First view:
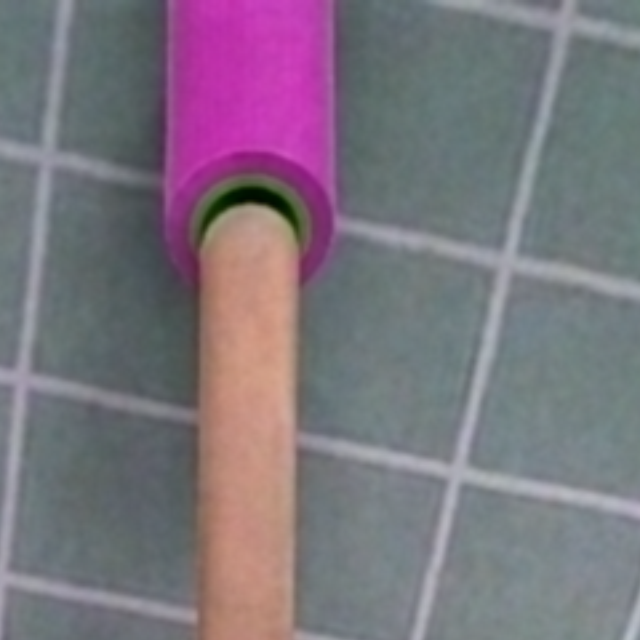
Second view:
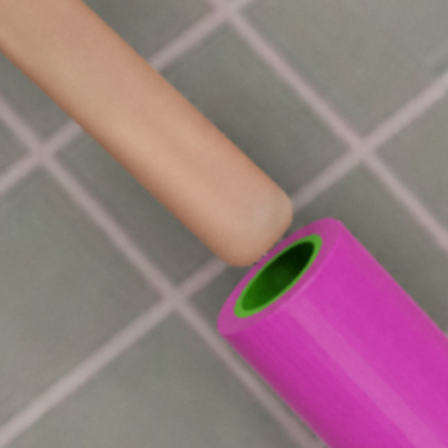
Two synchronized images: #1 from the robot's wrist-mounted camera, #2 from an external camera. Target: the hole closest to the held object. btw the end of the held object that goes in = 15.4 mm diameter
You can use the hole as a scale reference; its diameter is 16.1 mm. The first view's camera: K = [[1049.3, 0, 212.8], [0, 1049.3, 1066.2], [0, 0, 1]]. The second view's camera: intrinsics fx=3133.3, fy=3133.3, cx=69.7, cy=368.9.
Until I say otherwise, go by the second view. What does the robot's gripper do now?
Tilt the held object's back end 3.4° to the right and 9.4° toward the viewer, pivoting on its leading end. Shift the held object 3 mm to the left and 7 mm away from the viewer. Then push it straight in.
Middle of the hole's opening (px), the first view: (250,233)
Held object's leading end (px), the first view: (249,229)
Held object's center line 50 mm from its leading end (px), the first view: (246,553)
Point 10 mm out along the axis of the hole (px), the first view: (249,287)
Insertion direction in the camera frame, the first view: [0.01, -0.99, 0.14]
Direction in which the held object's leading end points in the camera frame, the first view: [0.01, -1.00, -0.03]
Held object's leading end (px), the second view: (270,243)
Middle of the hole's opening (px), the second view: (277,275)
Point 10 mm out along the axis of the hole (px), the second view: (238,234)
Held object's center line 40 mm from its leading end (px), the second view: (94,77)
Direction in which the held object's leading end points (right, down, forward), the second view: [0.73, 0.68, 0.11]
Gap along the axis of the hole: 7 mm
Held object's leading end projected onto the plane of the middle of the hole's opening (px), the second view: (298,272)
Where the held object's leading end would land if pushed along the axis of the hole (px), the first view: (249,190)
